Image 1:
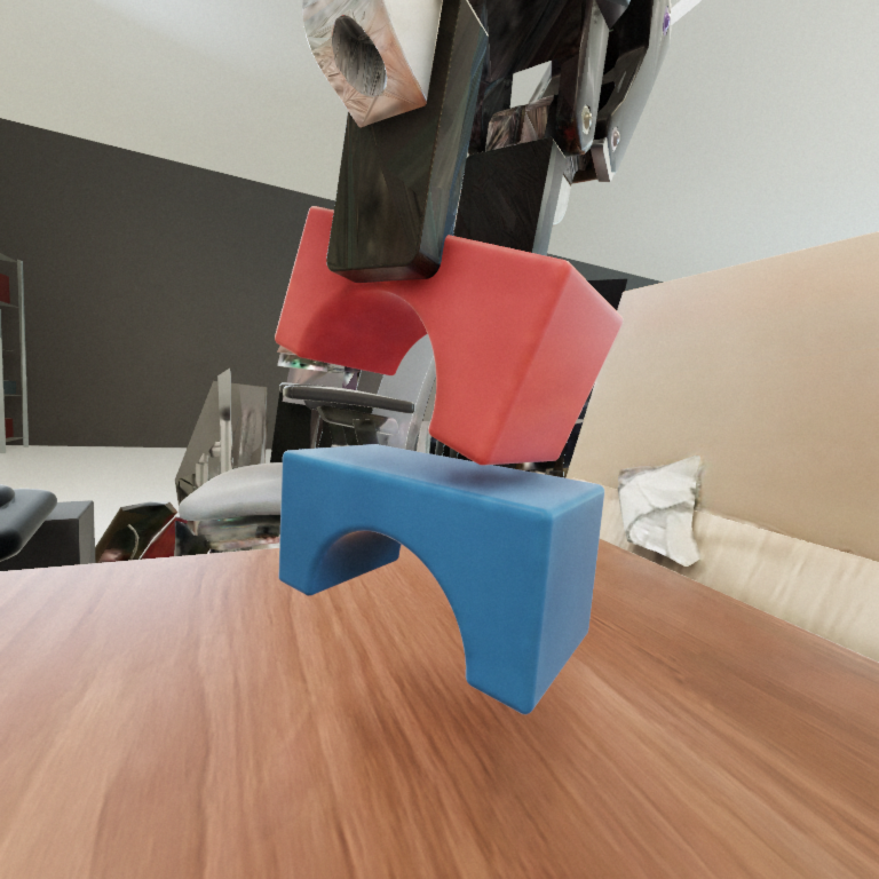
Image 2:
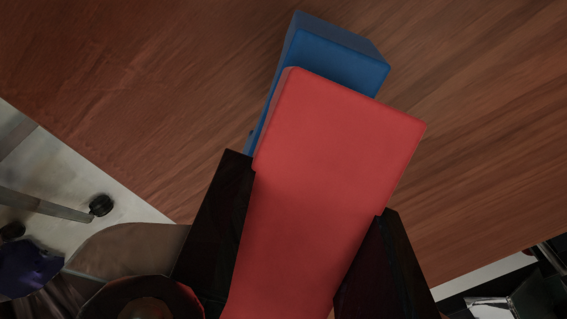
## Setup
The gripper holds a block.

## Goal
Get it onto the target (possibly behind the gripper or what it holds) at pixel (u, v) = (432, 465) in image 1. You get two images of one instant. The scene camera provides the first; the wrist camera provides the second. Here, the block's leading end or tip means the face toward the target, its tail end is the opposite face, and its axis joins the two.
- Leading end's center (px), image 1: (406, 399)
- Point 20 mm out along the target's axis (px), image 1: (439, 364)
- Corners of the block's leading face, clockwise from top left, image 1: (271, 341), (369, 363), (558, 463), (480, 468)
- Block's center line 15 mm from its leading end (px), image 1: (431, 329)
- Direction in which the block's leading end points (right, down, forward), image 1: [-0.35, 0.90, 0.24]
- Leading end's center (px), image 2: (291, 183)
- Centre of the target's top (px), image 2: (302, 139)
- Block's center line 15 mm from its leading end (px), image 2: (296, 203)
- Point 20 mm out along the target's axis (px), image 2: (305, 177)
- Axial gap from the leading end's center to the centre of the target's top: 13 mm
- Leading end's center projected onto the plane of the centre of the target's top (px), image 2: (291, 159)
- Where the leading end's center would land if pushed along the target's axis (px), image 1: (402, 459)
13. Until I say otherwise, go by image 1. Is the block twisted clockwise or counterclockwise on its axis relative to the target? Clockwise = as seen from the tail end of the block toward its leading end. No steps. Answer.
Clockwise
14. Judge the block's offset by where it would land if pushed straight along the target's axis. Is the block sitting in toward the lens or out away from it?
out
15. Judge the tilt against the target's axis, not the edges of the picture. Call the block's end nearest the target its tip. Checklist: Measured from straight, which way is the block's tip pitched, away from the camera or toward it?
The tip is pitched 9° away from the camera.
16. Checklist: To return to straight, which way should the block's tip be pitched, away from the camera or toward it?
The tip should be pitched 9° toward the camera.
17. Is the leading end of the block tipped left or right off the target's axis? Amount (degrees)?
16° left
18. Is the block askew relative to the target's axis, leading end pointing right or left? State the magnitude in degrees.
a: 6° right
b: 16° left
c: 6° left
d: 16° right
b
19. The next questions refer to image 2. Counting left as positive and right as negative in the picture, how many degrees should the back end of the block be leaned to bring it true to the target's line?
5°
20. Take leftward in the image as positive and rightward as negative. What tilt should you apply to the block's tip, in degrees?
-5°
